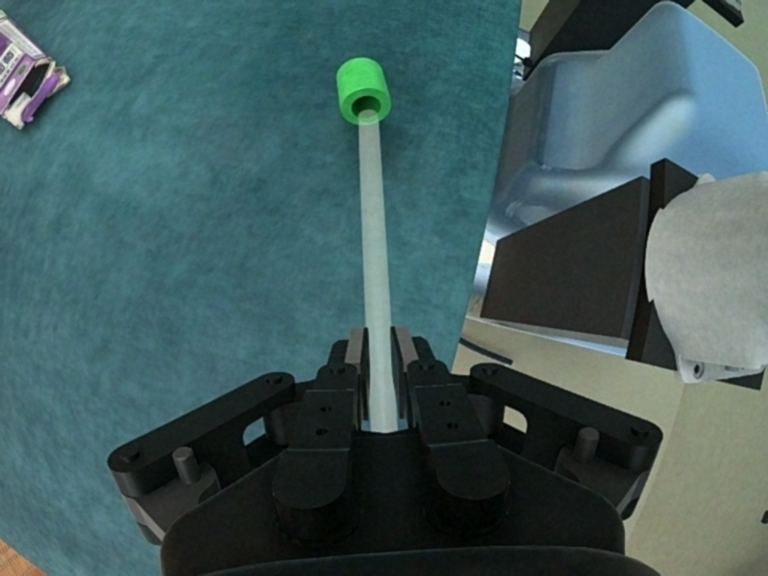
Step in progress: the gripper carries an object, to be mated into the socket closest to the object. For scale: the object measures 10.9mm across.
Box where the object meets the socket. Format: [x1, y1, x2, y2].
[320, 90, 430, 200]
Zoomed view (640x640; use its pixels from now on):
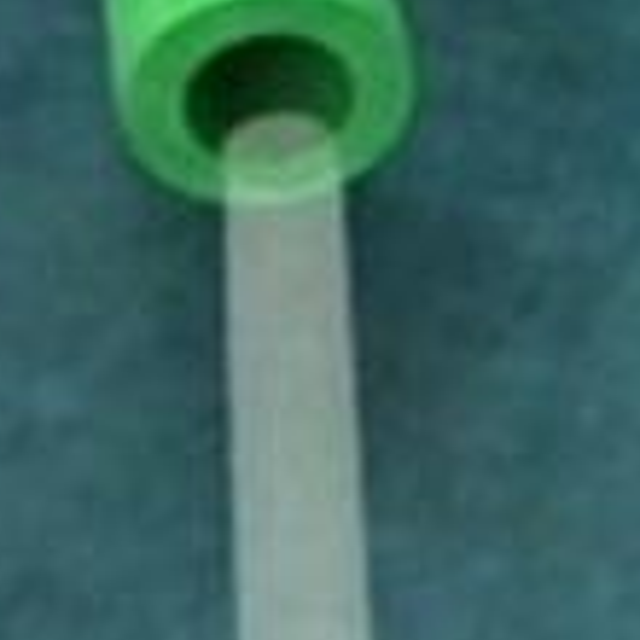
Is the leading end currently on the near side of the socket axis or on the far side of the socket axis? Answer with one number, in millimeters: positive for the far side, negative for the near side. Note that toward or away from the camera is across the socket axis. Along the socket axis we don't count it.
4
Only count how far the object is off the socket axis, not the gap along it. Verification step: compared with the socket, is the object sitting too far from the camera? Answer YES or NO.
YES
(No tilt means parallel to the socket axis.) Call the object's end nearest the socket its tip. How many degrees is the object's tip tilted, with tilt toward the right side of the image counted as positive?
6°
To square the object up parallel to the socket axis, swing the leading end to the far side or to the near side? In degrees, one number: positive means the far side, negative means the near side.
5
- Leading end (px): (281, 152)
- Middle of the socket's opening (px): (268, 100)
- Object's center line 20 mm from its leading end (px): (288, 312)
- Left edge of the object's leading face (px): (223, 159)
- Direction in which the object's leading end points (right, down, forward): [-0.05, -0.95, 0.29]
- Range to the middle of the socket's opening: 21.7 cm
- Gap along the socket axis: 3 mm
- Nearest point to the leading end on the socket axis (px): (272, 120)
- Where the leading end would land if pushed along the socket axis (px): (277, 133)
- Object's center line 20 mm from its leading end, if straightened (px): (310, 296)
